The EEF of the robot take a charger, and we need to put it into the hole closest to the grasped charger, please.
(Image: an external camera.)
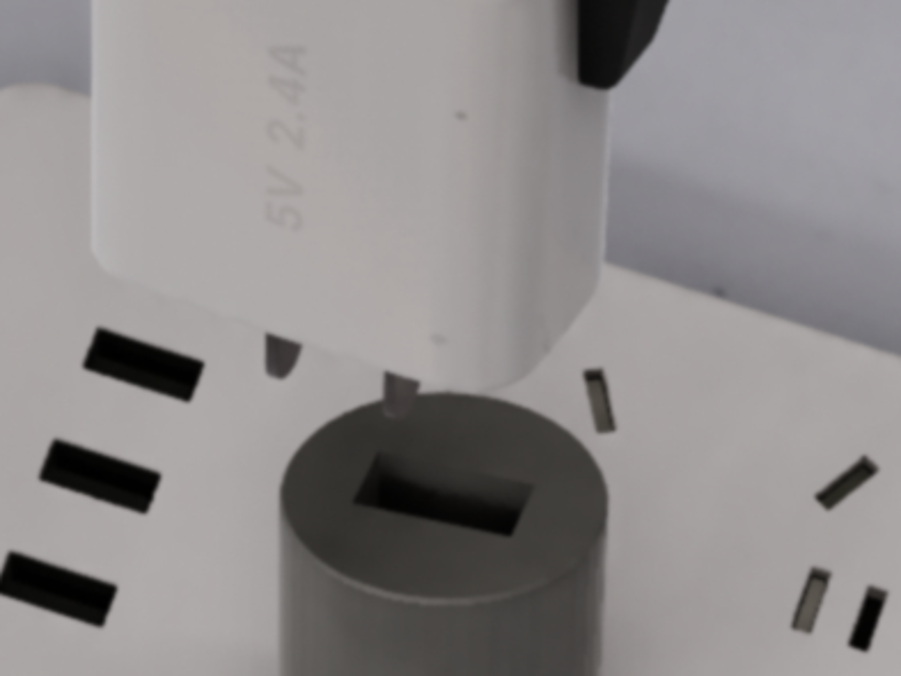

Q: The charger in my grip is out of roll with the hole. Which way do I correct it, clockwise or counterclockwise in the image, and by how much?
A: Counterclockwise, by 9°.

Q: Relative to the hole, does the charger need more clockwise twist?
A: No.

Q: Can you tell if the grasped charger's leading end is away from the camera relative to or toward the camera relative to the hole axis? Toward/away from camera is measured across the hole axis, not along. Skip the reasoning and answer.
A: toward

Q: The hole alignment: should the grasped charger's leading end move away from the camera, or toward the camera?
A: away

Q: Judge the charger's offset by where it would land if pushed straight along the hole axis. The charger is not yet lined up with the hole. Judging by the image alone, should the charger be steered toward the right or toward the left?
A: Toward the right

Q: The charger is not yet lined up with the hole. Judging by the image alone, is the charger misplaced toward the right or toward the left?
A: Toward the left

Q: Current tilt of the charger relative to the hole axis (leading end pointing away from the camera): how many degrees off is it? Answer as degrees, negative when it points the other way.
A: 0

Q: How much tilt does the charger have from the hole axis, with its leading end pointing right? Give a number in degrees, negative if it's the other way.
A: -1

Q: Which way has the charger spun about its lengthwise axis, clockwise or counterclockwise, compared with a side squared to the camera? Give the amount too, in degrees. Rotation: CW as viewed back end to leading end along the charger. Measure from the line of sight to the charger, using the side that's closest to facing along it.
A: clockwise, 26 deg

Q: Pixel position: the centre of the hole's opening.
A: (443, 494)

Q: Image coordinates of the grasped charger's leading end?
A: (342, 392)

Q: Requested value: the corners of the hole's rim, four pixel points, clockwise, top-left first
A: (378, 451), (535, 485), (510, 537), (351, 502)

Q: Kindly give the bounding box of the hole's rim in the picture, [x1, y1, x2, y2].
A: [351, 451, 535, 537]

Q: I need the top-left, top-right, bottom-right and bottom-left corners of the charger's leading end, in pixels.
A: (290, 356), (419, 398), (395, 428), (266, 385)

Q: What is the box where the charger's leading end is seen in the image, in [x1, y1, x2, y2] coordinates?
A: [266, 356, 419, 428]

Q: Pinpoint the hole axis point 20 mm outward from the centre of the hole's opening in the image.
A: (447, 338)

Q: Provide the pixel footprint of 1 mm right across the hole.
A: 9.9

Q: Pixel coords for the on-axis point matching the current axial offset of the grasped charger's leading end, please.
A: (446, 380)

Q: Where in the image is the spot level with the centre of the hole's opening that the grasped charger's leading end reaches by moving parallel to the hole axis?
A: (341, 505)
